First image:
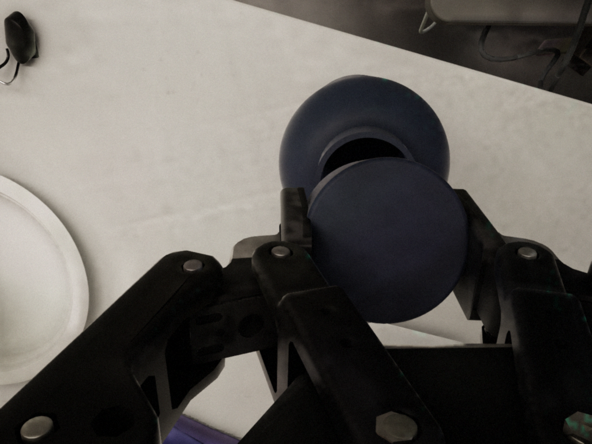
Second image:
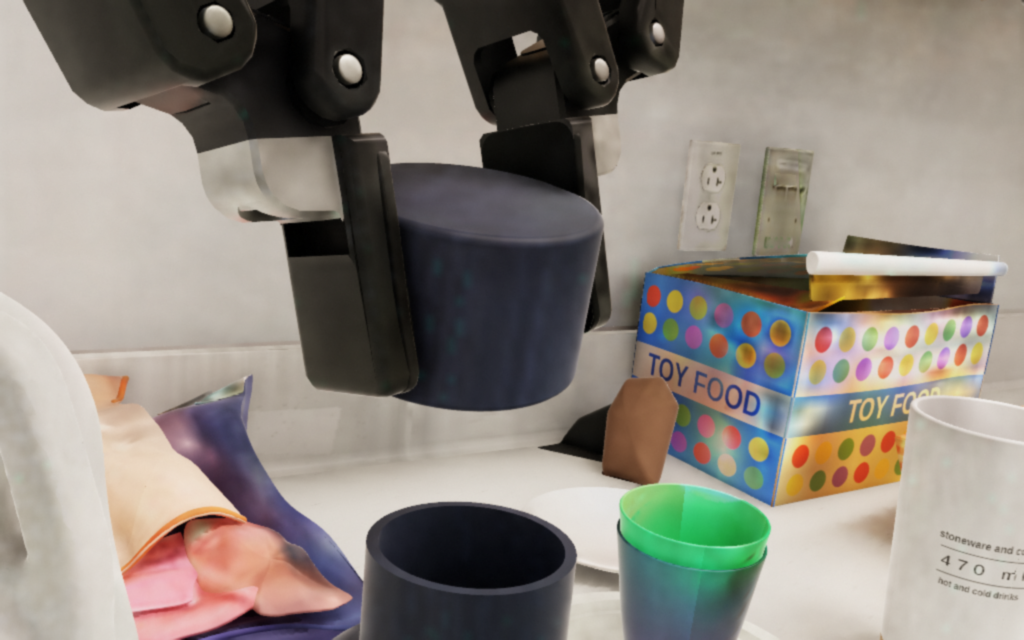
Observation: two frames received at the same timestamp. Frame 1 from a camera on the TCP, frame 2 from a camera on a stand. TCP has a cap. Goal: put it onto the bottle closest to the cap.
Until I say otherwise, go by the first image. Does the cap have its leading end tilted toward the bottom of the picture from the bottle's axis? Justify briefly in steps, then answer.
Leading end at (370, 231)
20 mm back along its center line: (382, 238)
If it were straight, that would be at (373, 250)
The difference has a component of 12.2 px toward the top of the picture
At about 3.63 px/mm, that's 12.2 / 3.63 = 3.4 mm
Its back end leans asin(3.4 / 20) = 10° that way, so its leading end points toward the bottom of the picture
Answer: yes
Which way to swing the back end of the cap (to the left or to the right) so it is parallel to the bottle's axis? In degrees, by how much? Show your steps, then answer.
Leading end at (370, 231)
20 mm back along its center line: (382, 238)
If it were straight, that would be at (373, 250)
The difference has a component of 8.1 px to the right
At about 3.81 px/mm, that's 8.1 / 3.81 = 2.1 mm
Its back end leans asin(2.1 / 20) = 6° that way, so its leading end points to the left
Answer: 6° left
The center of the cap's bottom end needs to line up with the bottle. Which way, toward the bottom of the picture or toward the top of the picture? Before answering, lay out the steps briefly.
Leading end at (370, 231), bottle at (367, 184)
Gap along the axis ≈ 31.9 mm
Pushed straight on, it lands at (367, 207)
Its miss has a component of 22.8 px toward the bottom of the picture
Scale that way ≈ 2.82 px/mm
Offset = 22.8 / 2.82 = 8.1 mm
Answer: up
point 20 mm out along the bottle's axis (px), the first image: (369, 196)
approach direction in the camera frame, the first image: [0.08, -0.25, 0.97]
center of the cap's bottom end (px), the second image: (453, 354)
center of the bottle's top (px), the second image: (472, 543)
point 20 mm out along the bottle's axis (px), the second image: (482, 433)
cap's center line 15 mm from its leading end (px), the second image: (464, 272)
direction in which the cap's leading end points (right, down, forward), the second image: [-0.15, 0.91, 0.38]
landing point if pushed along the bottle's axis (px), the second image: (438, 527)
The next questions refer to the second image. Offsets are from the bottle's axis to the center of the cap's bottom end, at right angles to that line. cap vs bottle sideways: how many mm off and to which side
6.1 mm, left
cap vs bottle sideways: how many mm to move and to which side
6.1 mm, right
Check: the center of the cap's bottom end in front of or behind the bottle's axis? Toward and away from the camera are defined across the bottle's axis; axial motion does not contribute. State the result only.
behind
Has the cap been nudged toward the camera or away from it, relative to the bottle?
Away from it
